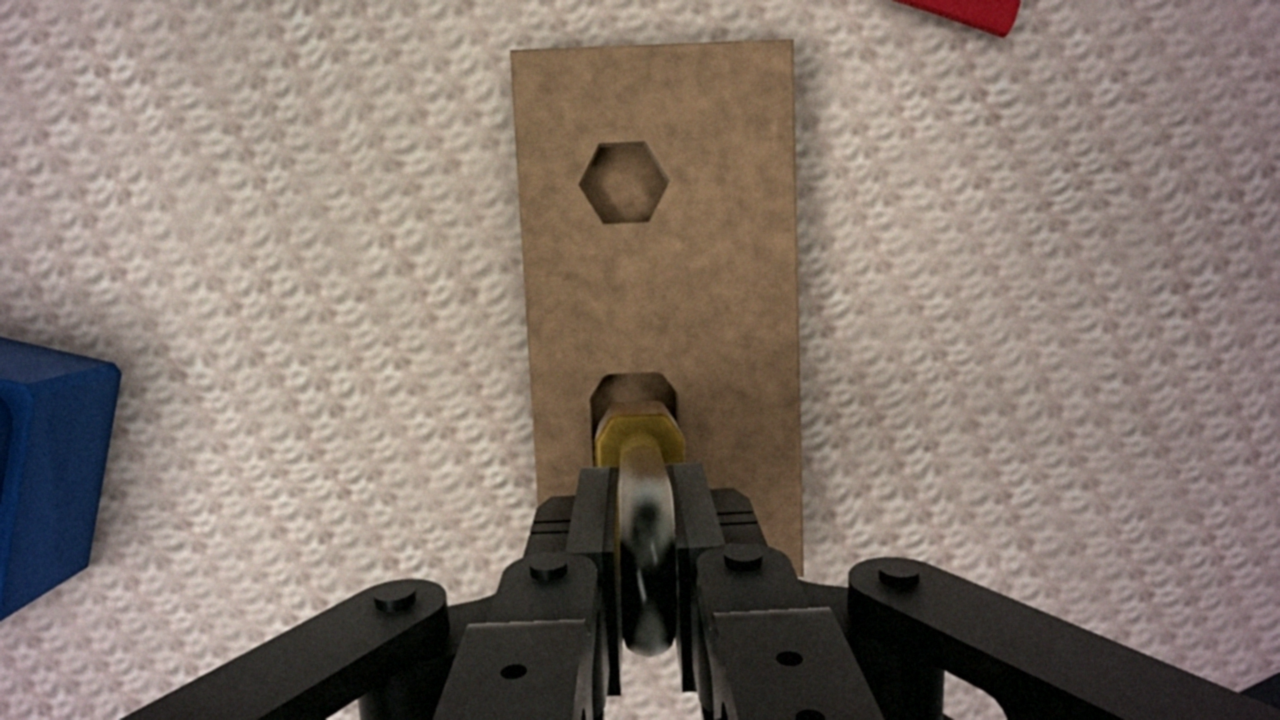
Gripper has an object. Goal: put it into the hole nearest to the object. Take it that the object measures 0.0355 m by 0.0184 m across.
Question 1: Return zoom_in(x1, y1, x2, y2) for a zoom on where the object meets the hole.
zoom_in(390, 120, 990, 720)
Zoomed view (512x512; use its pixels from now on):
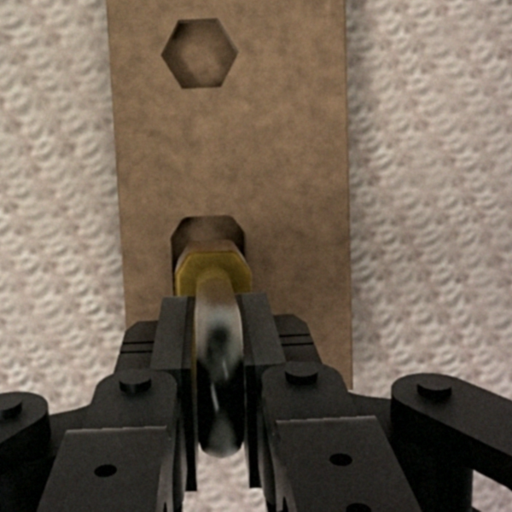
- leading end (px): [212, 302]
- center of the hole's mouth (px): [210, 282]
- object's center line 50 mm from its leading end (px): [215, 342]
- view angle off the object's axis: 9.7 degrees
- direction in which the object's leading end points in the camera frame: [-0.02, -0.04, 1.00]

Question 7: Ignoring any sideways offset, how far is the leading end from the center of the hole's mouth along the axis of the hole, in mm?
Unclear from nearly end-on: probably 0 to 8 mm. A side view would settle it.
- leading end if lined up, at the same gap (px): [210, 286]
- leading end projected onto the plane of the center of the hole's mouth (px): [211, 298]
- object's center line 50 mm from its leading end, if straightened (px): [218, 364]

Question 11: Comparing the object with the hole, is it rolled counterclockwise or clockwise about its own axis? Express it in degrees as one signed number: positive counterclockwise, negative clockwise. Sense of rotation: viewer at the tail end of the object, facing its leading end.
-1.4

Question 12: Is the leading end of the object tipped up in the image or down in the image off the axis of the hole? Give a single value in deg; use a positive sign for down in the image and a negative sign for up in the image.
+5.5

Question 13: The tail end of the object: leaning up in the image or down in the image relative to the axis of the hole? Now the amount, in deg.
up, 5.5 degrees

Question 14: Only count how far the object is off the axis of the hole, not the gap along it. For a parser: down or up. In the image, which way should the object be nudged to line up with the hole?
up

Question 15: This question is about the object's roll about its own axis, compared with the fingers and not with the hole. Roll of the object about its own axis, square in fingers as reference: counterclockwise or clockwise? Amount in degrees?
clockwise, 1.3 degrees
